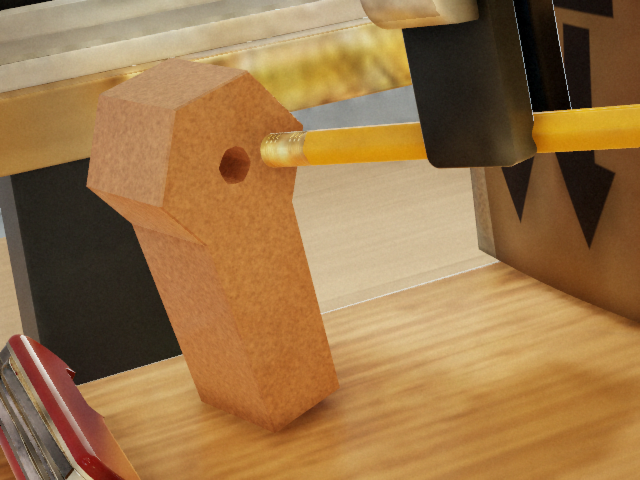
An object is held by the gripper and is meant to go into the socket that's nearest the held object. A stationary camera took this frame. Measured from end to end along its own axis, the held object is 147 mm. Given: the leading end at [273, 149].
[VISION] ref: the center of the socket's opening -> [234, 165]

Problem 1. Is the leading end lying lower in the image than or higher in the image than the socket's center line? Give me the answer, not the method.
Higher
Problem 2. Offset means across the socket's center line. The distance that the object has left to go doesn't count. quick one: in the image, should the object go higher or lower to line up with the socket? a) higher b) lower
b
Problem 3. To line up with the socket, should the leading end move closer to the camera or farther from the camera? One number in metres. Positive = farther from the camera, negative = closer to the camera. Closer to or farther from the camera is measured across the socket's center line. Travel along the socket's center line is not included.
0.0012
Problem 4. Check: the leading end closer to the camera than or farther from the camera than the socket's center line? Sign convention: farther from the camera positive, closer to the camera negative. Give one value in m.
-0.0012
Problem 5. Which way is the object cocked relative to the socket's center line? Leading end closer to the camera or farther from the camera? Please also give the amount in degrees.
Closer, 1 deg
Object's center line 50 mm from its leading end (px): [448, 138]
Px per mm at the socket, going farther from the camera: 3.6
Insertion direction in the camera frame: [-0.64, -0.18, 0.75]
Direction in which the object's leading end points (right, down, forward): [-0.69, 0.00, 0.73]
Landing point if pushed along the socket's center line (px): [235, 141]
